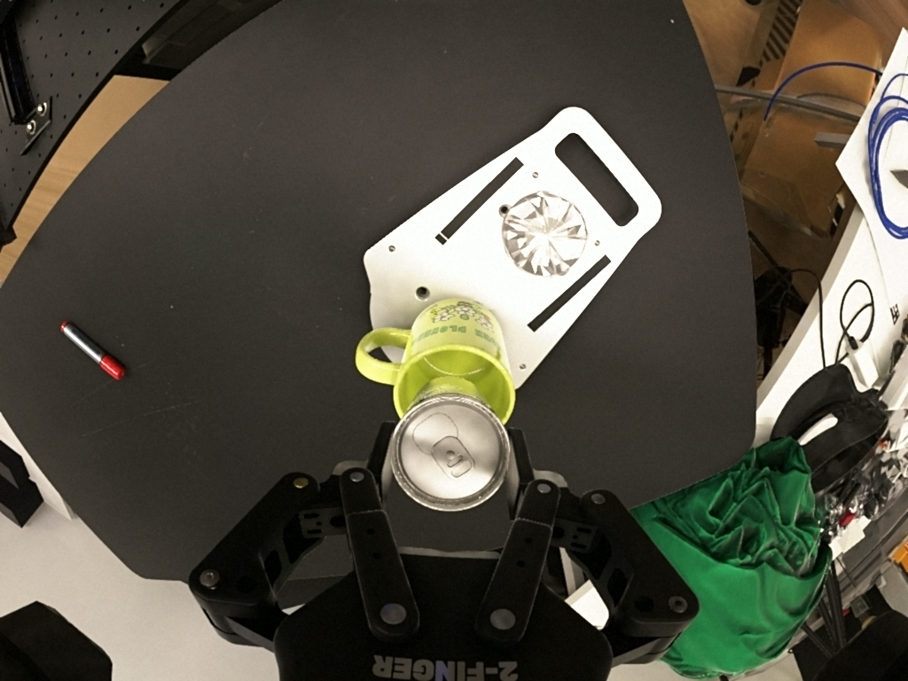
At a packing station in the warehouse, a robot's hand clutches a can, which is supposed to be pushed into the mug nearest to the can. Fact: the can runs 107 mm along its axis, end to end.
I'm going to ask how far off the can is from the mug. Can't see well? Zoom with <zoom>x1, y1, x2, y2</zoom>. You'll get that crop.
<zoom>310, 280, 620, 590</zoom>
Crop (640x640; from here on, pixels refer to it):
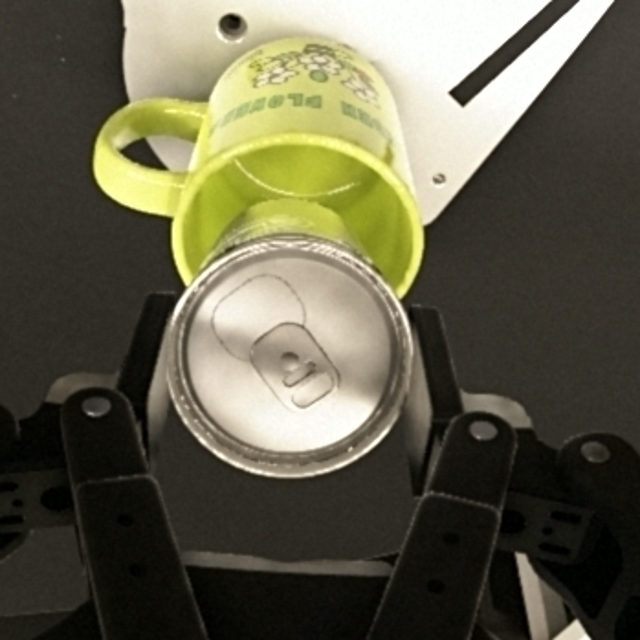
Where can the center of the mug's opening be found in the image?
(297, 248)
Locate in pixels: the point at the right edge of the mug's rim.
(413, 252)
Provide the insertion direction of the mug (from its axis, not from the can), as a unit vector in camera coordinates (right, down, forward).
[0.02, -0.43, 0.90]
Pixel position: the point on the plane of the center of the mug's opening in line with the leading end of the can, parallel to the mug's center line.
(288, 248)
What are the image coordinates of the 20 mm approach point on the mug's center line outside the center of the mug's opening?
(296, 283)
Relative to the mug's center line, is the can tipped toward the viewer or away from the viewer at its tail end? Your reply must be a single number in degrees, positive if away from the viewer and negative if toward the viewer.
-26
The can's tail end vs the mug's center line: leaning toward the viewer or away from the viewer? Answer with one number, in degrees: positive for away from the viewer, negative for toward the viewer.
-26
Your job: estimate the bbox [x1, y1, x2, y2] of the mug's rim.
[181, 145, 413, 337]
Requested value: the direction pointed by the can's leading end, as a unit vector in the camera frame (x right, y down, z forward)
[-0.01, 0.00, 1.00]
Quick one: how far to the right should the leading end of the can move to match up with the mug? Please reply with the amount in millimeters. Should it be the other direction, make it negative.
2.8
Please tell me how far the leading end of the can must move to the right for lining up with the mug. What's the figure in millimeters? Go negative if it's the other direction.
2.8
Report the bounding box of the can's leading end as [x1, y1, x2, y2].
[211, 197, 364, 347]
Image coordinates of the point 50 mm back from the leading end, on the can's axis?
(288, 305)
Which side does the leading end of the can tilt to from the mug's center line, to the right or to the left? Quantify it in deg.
Left, 1 deg
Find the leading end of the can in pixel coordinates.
(287, 273)
